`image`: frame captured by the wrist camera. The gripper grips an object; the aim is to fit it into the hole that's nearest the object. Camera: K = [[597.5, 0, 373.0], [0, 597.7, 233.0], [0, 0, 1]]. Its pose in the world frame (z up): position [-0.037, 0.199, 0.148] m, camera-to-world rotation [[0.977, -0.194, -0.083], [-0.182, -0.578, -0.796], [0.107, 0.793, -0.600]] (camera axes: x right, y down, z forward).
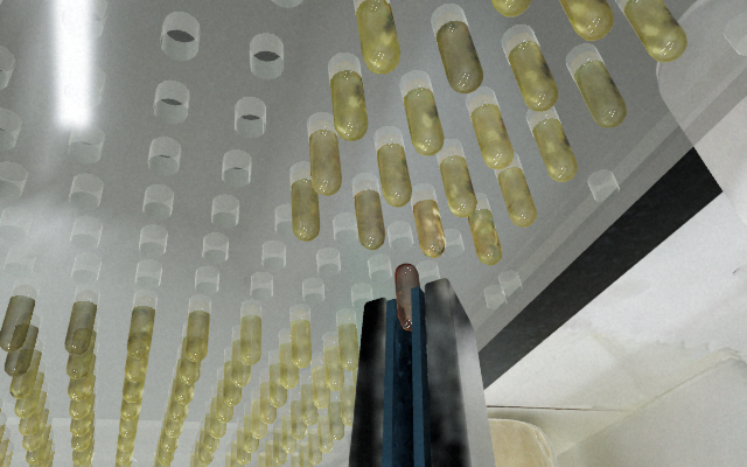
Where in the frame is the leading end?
(405, 265)
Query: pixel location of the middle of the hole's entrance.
(401, 244)
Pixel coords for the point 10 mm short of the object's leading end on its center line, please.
(408, 296)
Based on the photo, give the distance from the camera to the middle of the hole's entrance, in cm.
15.9 cm
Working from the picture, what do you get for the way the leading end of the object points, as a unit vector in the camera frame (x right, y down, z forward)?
[-0.04, -0.71, 0.70]
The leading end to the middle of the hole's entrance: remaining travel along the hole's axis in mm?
8.0 mm
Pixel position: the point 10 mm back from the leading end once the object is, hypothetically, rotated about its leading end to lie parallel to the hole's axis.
(411, 299)
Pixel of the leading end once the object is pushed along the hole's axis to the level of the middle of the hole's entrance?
(401, 240)
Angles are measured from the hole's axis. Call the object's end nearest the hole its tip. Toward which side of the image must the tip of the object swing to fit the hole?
Left
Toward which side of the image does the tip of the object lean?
Right
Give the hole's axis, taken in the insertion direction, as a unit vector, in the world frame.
[0.00, 0.00, -1.00]
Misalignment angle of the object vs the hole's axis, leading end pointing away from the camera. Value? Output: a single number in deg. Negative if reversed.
8
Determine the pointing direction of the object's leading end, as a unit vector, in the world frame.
[0.04, -0.14, -0.99]
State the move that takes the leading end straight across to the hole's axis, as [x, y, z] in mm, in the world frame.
[-0.1, -1.5, 0.0]
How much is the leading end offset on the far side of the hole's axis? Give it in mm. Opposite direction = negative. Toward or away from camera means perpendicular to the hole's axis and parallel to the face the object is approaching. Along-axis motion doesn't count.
-1.5
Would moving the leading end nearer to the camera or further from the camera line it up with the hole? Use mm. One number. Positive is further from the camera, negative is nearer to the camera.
1.5
